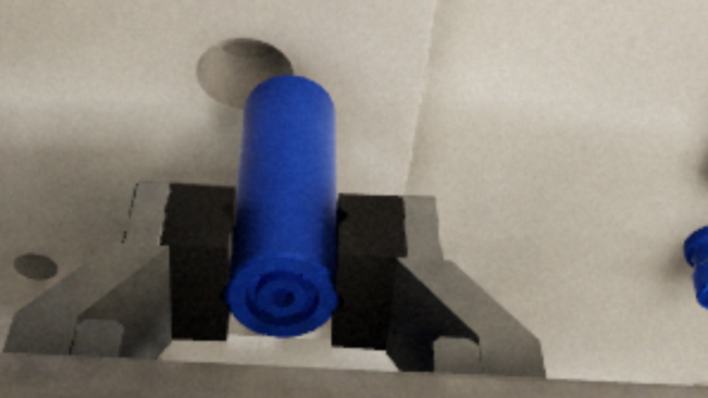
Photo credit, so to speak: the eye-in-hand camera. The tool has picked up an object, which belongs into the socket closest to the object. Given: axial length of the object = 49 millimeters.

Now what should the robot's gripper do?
Tilt the object's rear end 13.2° farther from the camera, pivoting on its leading end. Shift the object 8.2 mm left and 3.7 mm closer to the camera. Then guide it straight in.
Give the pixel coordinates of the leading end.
[289, 113]
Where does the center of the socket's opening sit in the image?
[245, 75]
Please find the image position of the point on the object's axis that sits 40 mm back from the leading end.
[283, 257]
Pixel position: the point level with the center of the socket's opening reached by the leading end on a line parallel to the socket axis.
[290, 94]
